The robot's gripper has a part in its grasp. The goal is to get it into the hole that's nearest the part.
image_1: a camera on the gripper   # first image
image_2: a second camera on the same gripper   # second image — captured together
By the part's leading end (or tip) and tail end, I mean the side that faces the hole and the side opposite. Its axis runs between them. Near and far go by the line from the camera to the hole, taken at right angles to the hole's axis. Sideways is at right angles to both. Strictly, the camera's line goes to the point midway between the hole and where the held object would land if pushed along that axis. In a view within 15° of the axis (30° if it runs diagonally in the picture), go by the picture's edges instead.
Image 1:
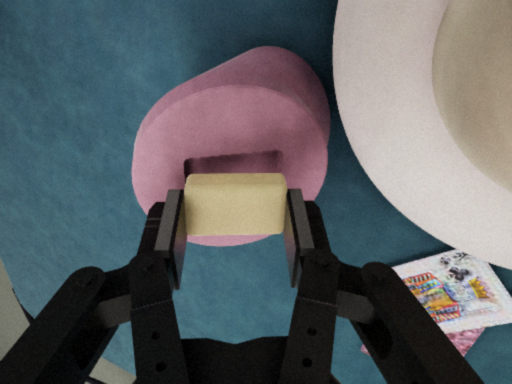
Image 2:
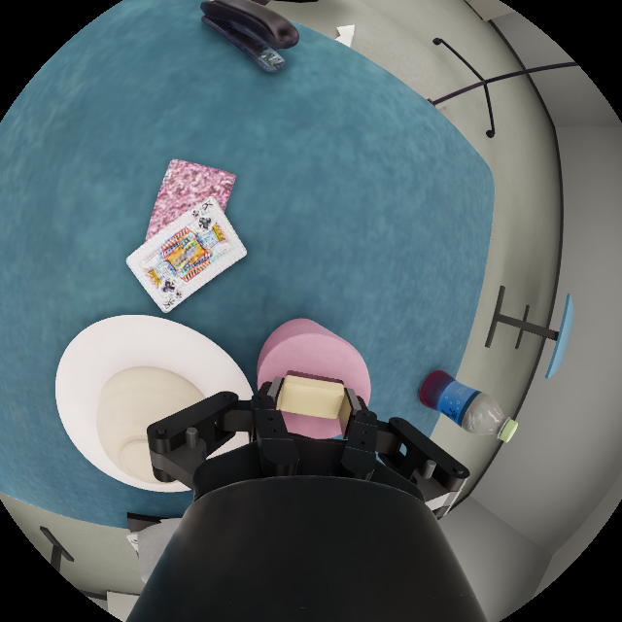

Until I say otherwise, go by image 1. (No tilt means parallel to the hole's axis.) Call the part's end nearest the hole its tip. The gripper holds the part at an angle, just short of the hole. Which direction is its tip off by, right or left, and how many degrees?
Right, 6 degrees
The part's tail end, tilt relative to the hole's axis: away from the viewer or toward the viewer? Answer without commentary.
Toward
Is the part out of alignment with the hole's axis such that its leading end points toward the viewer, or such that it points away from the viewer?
Away
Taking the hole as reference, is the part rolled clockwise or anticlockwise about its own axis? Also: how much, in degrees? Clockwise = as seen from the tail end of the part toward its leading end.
Clockwise, 1 deg
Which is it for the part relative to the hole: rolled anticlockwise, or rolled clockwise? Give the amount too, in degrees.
Clockwise, 1 deg
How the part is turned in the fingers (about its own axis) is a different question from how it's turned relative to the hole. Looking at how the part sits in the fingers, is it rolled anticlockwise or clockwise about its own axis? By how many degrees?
0 deg
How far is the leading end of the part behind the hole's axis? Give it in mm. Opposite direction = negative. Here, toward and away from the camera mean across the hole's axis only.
3
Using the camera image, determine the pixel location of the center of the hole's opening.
[234, 178]
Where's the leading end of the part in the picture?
[235, 195]
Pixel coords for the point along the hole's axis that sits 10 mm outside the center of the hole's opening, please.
[237, 191]
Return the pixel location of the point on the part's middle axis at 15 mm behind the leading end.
[235, 213]
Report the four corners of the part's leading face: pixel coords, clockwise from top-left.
[186, 172], [283, 171], [281, 217], [189, 218]
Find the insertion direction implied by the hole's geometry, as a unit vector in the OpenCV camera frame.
[-0.18, -0.62, 0.76]
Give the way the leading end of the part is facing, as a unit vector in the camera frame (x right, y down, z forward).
[-0.05, -0.48, 0.88]
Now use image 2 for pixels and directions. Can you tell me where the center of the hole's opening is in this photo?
[312, 390]
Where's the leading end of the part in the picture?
[311, 391]
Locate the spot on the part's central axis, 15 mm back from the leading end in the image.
[311, 403]
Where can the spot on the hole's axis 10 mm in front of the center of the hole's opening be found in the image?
[310, 395]
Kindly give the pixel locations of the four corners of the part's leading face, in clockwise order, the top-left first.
[285, 373], [343, 382], [336, 408], [281, 399]
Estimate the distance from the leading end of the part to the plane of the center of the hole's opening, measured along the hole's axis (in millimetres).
9 mm
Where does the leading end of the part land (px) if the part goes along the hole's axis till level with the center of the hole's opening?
[313, 387]
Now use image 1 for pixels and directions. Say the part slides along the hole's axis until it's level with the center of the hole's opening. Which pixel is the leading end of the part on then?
[232, 183]
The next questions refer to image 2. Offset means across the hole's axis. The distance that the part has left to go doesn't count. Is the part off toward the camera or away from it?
toward
